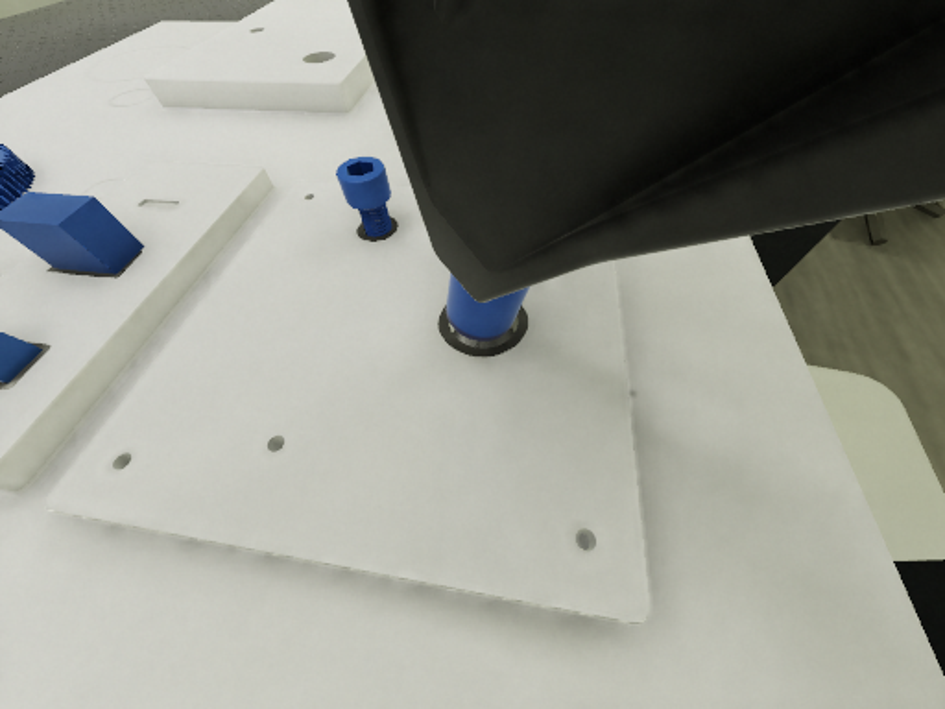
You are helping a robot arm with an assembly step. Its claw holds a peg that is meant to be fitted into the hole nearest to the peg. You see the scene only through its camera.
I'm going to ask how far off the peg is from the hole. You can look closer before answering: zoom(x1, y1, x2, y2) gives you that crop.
zoom(390, 230, 580, 420)
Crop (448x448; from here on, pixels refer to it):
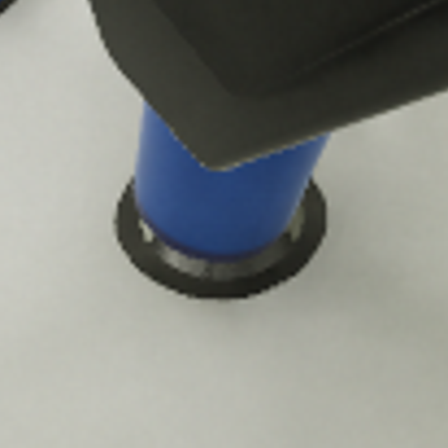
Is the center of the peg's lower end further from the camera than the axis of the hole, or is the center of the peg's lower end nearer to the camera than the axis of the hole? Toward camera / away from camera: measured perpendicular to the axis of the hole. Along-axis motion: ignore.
Nearer
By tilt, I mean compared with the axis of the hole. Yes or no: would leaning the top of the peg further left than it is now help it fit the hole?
yes
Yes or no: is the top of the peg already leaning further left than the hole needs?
no
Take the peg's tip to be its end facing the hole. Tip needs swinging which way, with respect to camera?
Toward the camera.
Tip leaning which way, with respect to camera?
Away from the camera.
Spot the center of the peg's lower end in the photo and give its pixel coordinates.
(213,192)
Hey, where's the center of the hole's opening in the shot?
(221,211)
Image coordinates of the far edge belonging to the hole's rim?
(220,149)
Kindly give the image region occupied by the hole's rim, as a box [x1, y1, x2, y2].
[140, 150, 303, 278]
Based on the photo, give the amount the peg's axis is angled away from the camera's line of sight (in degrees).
34°
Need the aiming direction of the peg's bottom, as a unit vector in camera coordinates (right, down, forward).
[-0.14, 0.43, 0.89]
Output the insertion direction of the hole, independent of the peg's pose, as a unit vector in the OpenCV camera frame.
[0.03, 0.54, 0.84]
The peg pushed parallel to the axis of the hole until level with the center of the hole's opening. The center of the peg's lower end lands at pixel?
(214,222)
